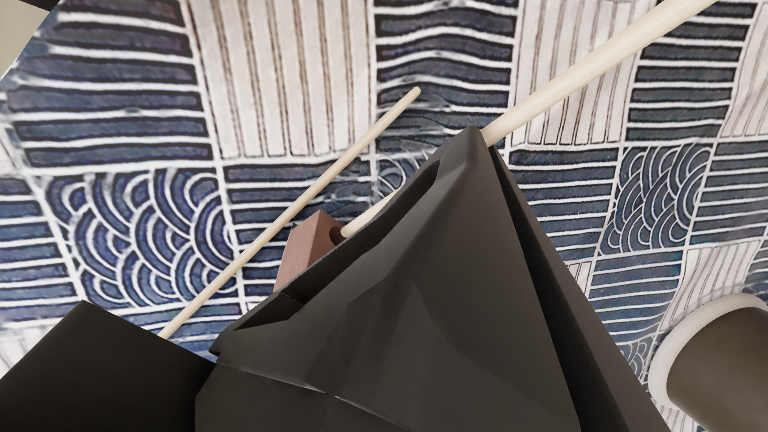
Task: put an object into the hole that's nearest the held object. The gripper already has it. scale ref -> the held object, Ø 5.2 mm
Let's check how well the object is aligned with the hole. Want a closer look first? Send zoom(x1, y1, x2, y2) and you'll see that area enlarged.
zoom(310, 170, 410, 270)
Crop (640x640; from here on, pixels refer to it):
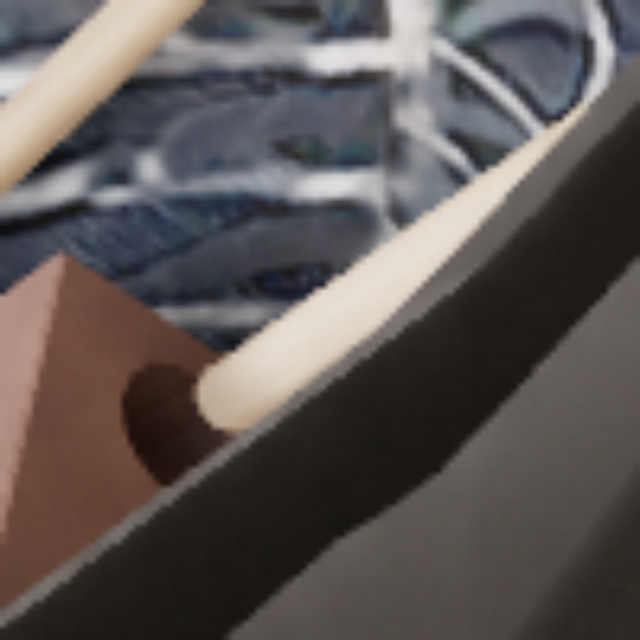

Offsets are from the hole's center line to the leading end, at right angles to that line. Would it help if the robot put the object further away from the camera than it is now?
No

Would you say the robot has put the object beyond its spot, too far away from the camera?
Yes
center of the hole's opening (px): [180, 430]
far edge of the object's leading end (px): [249, 385]

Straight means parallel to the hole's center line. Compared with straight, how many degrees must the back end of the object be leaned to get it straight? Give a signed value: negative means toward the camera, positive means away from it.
+16°

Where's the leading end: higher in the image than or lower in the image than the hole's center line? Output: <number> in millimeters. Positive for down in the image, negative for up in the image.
-0.1
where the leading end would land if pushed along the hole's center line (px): [209, 410]
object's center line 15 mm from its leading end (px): [331, 329]
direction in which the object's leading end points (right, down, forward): [-0.57, 0.36, 0.74]
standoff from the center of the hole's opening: 1.8 mm
